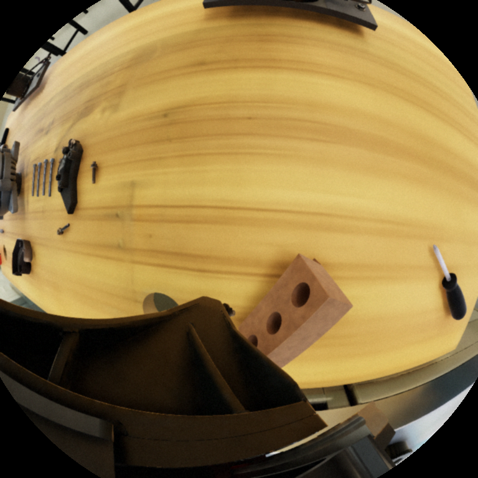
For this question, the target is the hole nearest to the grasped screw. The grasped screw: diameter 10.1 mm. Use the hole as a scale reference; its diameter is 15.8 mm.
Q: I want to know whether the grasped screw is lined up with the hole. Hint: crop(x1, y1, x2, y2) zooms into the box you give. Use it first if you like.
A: crop(190, 260, 290, 360)
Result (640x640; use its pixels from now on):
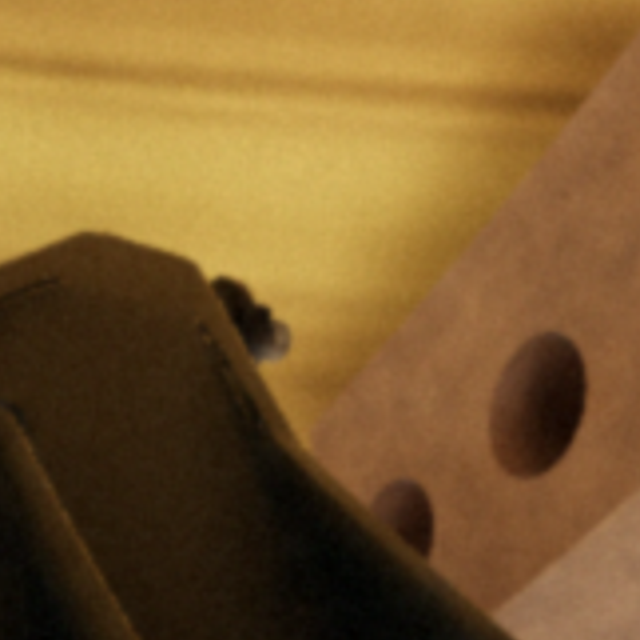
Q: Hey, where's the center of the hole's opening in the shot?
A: [535, 405]
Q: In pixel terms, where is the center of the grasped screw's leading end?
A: [281, 342]
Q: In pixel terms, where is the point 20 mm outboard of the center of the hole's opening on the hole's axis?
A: [373, 363]
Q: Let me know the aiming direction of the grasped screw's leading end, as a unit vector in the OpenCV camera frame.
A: [0.81, 0.36, 0.46]
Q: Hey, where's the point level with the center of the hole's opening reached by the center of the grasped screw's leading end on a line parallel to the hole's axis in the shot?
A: [505, 401]
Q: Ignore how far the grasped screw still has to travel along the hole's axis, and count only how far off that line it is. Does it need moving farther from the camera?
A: No.
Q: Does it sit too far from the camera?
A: Yes.
